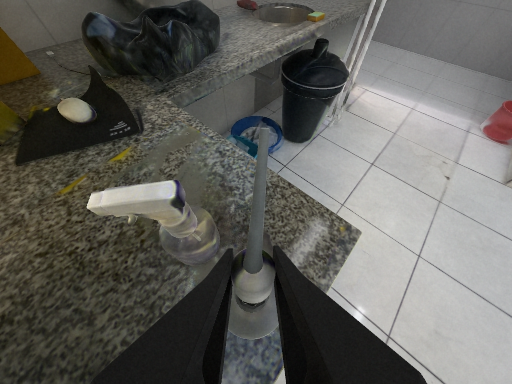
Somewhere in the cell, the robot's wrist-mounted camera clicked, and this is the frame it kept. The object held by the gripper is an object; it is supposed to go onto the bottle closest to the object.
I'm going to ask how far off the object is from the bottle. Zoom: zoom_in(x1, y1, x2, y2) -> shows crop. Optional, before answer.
zoom_in(200, 190, 330, 320)
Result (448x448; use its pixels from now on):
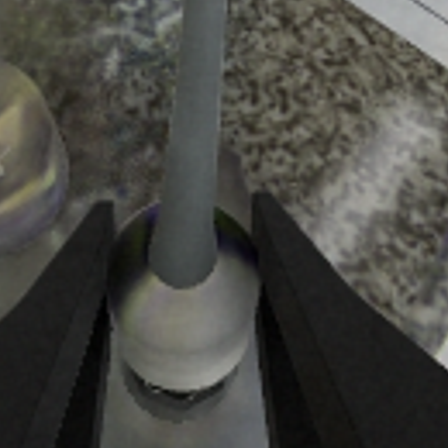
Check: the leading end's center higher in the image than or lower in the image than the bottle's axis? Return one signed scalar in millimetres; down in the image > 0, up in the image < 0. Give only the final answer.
-5.0
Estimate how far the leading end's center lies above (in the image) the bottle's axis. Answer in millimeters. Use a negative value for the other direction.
5.0
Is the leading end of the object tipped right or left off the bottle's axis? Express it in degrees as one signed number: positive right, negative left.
1
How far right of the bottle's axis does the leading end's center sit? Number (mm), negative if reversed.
0.4
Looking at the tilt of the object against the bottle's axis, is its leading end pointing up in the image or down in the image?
Down
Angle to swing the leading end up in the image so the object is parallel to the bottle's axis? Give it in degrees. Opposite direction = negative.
14
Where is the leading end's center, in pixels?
(182, 312)
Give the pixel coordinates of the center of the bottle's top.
(180, 345)
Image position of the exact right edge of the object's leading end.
(252, 311)
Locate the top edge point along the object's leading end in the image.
(183, 244)
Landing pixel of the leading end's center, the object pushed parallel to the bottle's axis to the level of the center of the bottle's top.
(182, 314)
